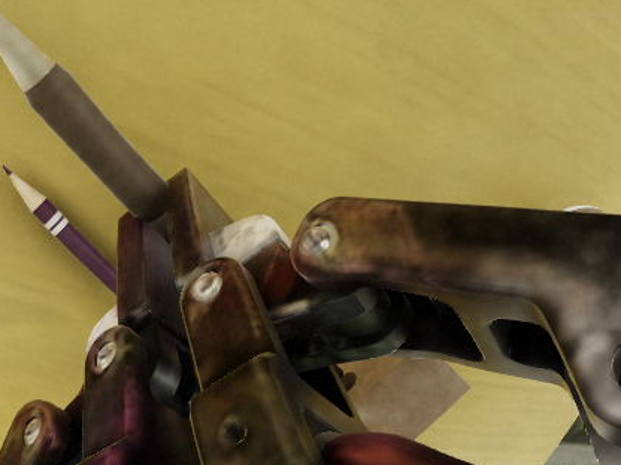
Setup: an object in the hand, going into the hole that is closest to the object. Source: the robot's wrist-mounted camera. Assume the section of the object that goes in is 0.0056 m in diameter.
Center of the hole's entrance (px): (345, 382)
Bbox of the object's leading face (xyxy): [328, 368, 344, 383]
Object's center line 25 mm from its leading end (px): (295, 339)
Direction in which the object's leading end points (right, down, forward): [0.48, 0.69, 0.53]
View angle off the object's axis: 38°
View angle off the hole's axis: 53°
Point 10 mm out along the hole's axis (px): (326, 366)
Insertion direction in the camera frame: [0.62, 0.73, 0.29]
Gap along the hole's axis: 6.0 mm
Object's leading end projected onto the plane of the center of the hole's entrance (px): (347, 385)

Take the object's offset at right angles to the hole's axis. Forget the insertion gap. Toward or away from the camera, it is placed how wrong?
Too much toward the camera

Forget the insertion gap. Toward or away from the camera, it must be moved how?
Away from the camera

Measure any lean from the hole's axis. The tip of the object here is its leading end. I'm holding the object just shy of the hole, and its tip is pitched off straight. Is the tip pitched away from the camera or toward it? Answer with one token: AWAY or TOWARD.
AWAY

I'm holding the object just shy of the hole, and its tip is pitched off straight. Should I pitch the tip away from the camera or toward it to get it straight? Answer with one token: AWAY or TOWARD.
TOWARD

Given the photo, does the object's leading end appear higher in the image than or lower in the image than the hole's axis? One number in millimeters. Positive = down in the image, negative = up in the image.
0.4
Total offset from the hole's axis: 1.8 mm
